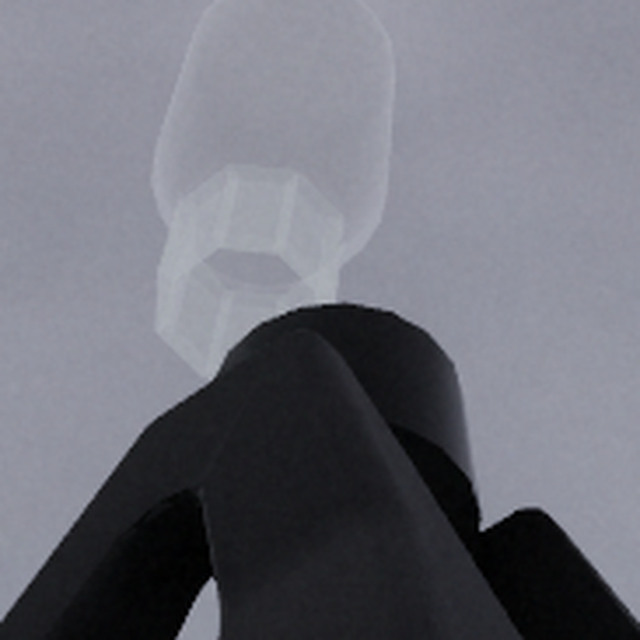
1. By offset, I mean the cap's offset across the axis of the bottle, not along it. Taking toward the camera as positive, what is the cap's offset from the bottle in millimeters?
-2.6 mm

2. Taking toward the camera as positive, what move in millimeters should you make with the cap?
2.6 mm

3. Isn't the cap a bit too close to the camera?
No

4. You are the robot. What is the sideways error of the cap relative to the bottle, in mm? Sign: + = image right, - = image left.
+7.7 mm

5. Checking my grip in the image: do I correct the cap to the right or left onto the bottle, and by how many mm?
Left, 7.7 mm

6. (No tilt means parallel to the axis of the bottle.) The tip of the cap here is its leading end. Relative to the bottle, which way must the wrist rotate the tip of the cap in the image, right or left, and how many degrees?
Right, 4 degrees
